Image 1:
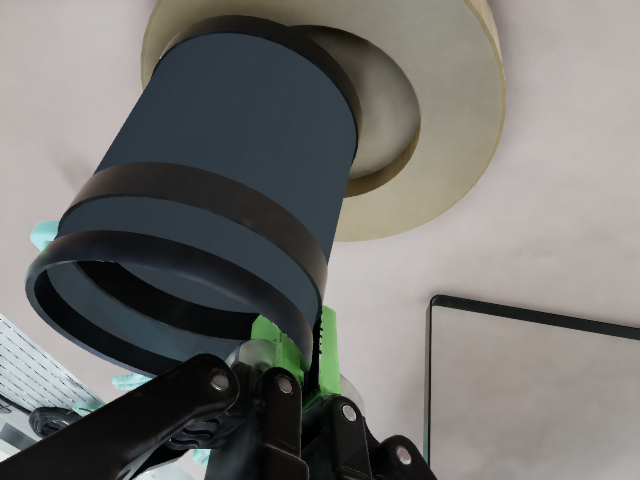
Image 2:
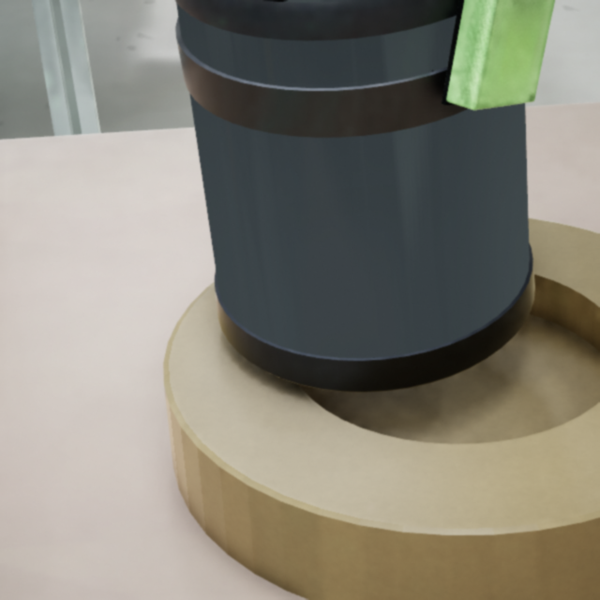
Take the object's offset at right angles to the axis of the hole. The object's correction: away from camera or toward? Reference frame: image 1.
Away from the camera.

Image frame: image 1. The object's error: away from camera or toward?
Toward the camera.

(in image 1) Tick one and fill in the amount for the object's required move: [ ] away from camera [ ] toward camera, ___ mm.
Away from camera, 3 mm

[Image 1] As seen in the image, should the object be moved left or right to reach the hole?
Right

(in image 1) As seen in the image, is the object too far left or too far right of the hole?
Too far left

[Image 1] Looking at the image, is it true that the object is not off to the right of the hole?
Yes

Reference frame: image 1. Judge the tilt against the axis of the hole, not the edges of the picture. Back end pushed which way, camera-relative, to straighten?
Toward the camera.

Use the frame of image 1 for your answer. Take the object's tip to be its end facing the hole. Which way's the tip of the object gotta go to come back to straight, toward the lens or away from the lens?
Away
